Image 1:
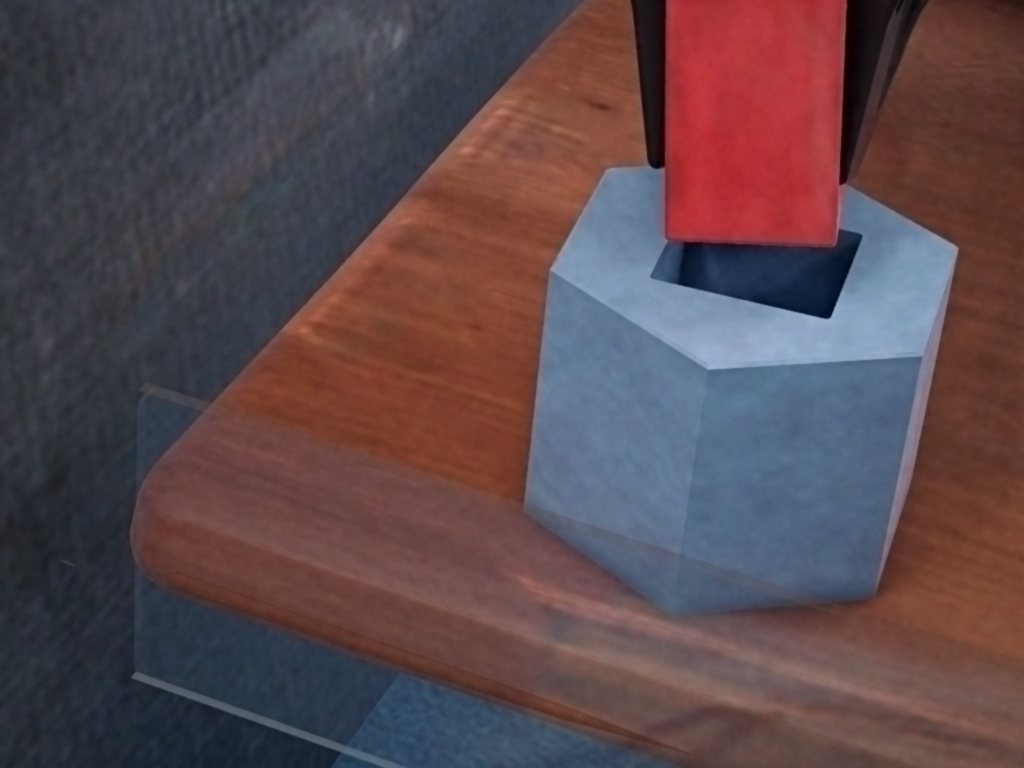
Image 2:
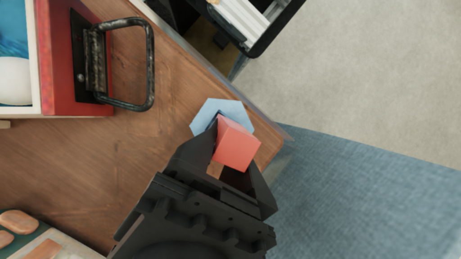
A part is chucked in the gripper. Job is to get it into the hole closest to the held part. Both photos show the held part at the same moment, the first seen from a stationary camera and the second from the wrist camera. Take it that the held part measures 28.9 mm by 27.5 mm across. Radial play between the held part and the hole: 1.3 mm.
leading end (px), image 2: [224, 130]
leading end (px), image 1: [755, 215]

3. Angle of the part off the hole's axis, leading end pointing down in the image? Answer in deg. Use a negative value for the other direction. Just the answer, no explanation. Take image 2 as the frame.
-11
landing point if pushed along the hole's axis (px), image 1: [750, 250]

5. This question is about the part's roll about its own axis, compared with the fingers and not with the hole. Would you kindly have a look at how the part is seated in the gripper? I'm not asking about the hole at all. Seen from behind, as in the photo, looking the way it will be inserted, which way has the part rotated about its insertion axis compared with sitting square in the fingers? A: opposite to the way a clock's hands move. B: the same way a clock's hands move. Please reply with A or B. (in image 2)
A

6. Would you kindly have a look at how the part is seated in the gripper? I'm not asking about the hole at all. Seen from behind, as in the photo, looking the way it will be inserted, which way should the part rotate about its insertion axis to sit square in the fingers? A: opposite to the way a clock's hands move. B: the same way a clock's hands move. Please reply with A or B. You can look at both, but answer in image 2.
B
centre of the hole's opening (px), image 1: [758, 255]
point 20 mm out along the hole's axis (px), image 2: [225, 129]
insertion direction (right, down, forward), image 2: [-0.15, -0.06, 0.99]
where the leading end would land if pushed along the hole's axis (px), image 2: [223, 129]
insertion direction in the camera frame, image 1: [-0.09, 0.82, 0.56]

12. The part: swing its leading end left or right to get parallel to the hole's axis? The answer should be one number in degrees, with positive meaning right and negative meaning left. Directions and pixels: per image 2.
3

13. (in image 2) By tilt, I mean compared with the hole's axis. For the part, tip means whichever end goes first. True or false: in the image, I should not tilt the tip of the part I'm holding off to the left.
True
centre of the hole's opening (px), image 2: [222, 128]

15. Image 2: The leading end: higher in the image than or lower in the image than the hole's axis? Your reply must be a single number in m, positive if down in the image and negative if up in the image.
0.0020

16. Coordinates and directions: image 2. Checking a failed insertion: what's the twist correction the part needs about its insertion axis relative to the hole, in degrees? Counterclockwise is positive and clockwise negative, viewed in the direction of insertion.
-8°

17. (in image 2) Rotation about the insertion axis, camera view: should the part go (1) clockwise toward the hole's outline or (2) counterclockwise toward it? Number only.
1
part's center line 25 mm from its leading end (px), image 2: [228, 137]
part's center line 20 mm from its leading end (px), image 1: [757, 105]
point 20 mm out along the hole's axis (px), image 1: [774, 155]
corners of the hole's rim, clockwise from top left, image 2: [218, 109], [241, 124], [227, 146], [203, 131]

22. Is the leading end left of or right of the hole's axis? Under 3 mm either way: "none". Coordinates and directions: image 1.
none

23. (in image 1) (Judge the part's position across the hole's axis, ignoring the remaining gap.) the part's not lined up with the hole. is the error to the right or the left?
to the left

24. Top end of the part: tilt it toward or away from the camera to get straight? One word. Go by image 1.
toward

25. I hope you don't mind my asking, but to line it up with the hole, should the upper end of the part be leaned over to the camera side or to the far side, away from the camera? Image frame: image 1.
Camera side
